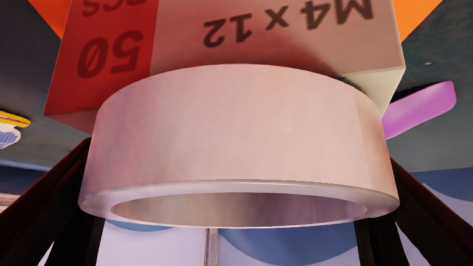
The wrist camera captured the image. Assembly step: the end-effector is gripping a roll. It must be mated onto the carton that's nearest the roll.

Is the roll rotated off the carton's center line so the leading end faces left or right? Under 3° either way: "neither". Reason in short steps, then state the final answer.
Leading end at (238, 142)
20 mm back along its center line: (238, 203)
If it were straight, that would be at (237, 203)
The difference has a component of 0.6 px right
At about 3.21 px/mm, that's 0.6 / 3.21 = 0.2 mm
Its back end leans asin(0.2 / 20) = 1° that way, so its leading end points left
Final answer: neither

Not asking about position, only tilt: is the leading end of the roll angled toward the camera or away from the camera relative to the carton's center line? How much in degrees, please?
Away, 5°
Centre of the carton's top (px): (221, 128)
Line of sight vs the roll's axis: 69°
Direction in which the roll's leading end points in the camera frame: [0.00, -0.92, 0.40]
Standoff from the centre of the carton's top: 5.8 mm
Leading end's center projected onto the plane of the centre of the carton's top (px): (238, 126)
